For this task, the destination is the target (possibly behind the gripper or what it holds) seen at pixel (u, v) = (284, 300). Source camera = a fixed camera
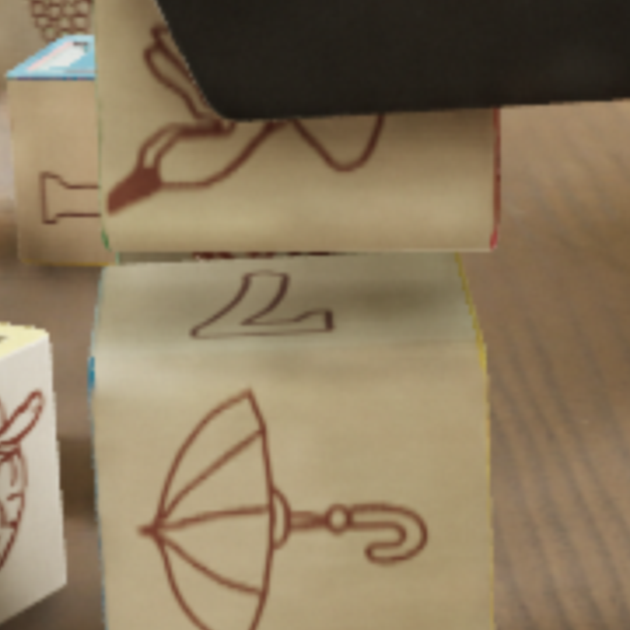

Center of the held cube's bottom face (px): (312, 218)
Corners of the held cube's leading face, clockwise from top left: (146, 184), (500, 183), (497, 256), (101, 257)
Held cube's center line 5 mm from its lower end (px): (311, 157)
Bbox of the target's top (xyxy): [84, 242, 488, 364]
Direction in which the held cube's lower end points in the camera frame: [0.00, 0.97, 0.24]
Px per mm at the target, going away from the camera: 3.5
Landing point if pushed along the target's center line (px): (315, 297)
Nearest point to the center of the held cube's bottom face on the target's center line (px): (280, 220)

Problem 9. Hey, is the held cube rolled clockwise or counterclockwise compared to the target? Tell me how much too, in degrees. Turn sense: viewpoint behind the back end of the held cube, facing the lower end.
Clockwise, 5.2°

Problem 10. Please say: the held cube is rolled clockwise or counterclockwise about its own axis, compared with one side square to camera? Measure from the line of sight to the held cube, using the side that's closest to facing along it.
Clockwise

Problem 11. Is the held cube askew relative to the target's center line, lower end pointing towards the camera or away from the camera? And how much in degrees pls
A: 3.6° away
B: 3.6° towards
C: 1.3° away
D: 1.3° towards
B

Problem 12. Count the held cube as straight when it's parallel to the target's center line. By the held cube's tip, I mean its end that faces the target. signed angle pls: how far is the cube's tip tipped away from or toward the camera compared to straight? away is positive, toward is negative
-3.6°
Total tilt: 3.9°
